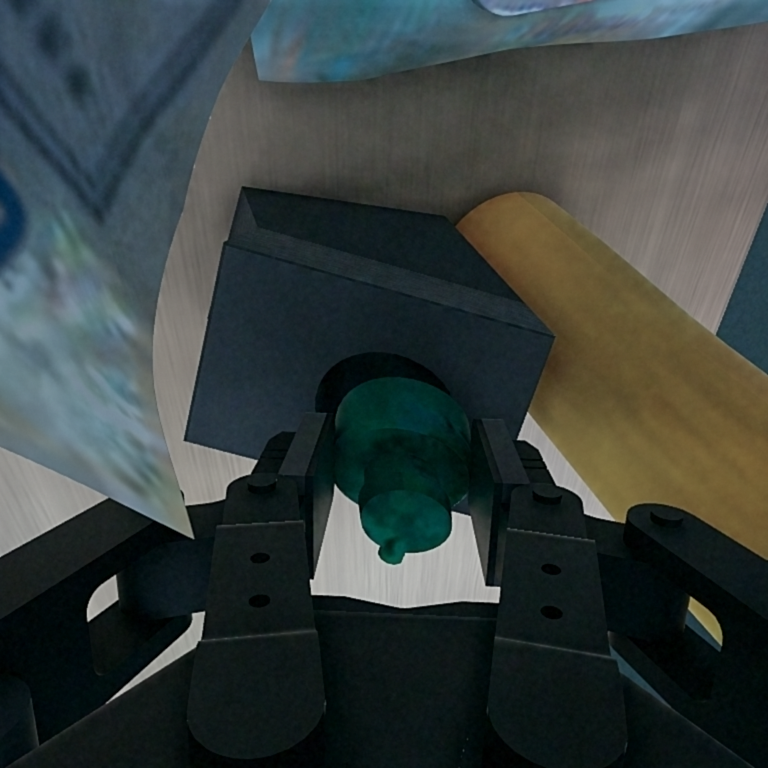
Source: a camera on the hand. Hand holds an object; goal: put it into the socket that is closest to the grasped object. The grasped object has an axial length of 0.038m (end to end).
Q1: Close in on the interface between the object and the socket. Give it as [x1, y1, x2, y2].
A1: [230, 270, 500, 540]
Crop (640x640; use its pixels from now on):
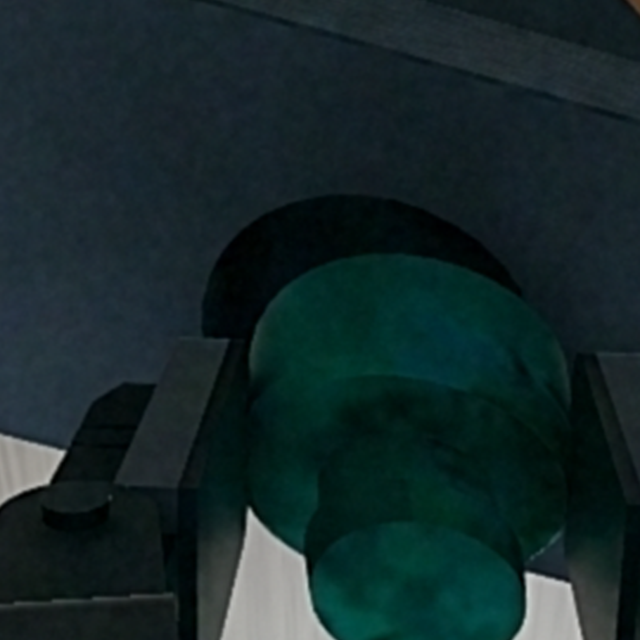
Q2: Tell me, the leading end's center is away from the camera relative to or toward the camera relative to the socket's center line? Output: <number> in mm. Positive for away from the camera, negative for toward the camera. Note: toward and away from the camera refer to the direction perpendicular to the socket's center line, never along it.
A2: 2
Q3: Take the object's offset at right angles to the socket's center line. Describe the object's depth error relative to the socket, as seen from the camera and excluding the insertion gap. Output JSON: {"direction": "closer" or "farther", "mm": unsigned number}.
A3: {"direction": "farther", "mm": 2}
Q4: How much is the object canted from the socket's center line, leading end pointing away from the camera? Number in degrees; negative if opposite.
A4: -12.9
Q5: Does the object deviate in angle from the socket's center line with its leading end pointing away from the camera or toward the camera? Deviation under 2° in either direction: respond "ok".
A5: Toward
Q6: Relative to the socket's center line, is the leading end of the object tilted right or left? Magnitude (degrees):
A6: 0.7° left
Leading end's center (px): (409, 370)
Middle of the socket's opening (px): (369, 334)
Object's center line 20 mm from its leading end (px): (413, 486)
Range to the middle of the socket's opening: 17.8 cm
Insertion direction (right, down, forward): [0.02, -0.31, 0.95]
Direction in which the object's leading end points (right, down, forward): [0.01, -0.52, 0.86]
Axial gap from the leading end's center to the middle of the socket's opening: 6 mm
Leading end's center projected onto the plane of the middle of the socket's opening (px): (409, 351)
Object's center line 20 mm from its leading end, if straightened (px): (411, 447)
